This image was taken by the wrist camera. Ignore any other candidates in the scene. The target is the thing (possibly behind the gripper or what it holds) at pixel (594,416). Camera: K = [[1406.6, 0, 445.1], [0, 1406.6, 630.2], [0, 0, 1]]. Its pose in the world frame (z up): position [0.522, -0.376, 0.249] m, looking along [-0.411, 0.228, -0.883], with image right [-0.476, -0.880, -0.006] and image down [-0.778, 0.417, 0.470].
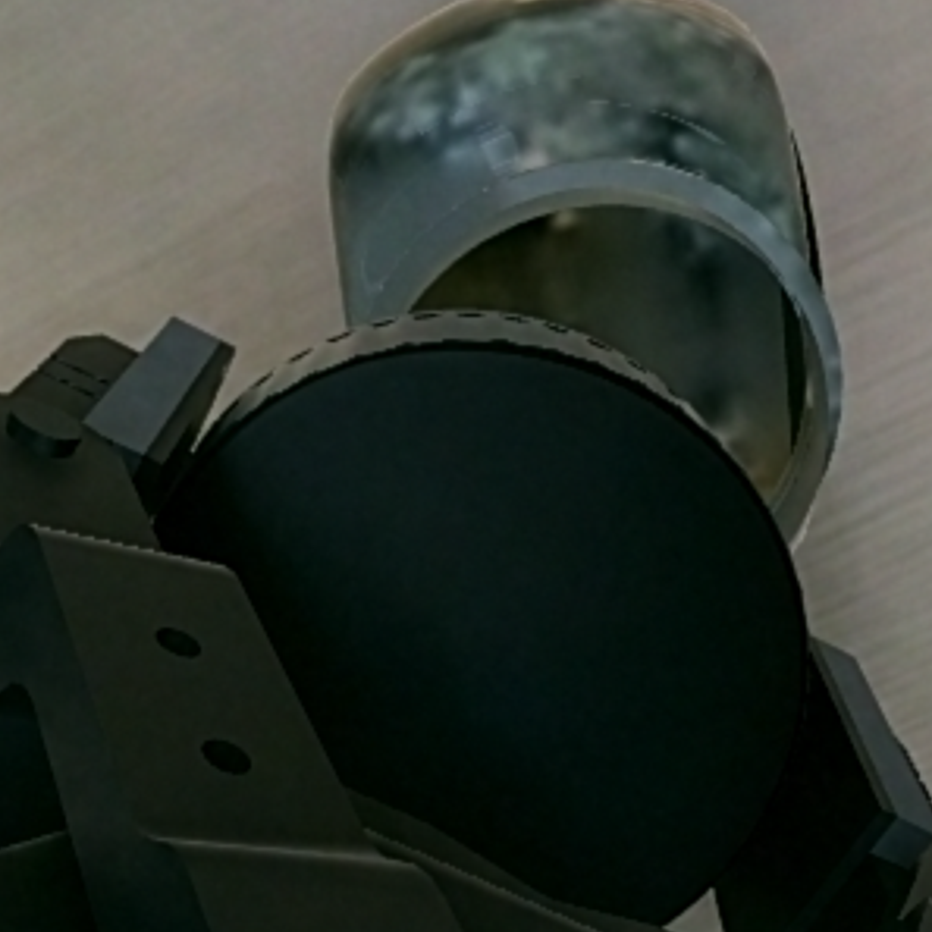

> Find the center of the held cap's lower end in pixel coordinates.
(456, 623)

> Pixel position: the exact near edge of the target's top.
(569, 160)

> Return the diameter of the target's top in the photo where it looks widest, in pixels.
503 px

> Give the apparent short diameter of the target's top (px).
469 px

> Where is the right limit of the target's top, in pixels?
(844, 382)

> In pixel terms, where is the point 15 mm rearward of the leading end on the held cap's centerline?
(464, 674)

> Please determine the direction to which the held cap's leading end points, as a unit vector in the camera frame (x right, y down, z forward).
[-0.04, -0.32, 0.95]

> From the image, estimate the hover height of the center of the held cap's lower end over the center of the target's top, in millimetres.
40.6 mm

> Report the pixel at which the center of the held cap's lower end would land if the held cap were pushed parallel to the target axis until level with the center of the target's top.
(456, 477)

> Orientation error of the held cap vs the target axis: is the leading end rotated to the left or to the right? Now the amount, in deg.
Left, 3.8 degrees

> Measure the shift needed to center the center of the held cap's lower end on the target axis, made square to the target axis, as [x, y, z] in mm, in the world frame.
[-0.9, -19.2, 0.0]

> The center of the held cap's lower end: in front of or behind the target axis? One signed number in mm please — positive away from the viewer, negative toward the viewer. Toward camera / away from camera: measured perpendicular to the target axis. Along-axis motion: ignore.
5.8

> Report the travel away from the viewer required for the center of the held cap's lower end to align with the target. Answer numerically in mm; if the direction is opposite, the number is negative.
-5.8

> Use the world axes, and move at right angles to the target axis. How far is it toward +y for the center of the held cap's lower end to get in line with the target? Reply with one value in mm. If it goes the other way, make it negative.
-19.2

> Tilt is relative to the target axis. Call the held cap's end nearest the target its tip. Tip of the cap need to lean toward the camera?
Yes

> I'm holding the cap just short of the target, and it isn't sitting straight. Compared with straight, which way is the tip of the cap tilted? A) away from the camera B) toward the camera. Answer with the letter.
A

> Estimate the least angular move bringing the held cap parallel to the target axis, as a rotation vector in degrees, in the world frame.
[-7, -7, 0]
